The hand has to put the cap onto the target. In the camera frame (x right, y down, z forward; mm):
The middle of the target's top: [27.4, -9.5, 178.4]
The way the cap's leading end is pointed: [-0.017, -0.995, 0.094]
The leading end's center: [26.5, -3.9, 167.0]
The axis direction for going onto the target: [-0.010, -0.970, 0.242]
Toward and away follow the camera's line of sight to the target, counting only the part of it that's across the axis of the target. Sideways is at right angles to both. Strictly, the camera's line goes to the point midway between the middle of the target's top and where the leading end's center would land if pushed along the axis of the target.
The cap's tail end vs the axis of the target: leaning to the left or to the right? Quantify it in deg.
Left, 1°

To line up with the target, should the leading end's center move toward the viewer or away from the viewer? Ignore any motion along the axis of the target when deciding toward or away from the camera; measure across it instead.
Away

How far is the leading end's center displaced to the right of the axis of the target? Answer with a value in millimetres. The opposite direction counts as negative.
+1

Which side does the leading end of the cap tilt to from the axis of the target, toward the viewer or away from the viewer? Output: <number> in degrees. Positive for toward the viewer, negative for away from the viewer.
+9
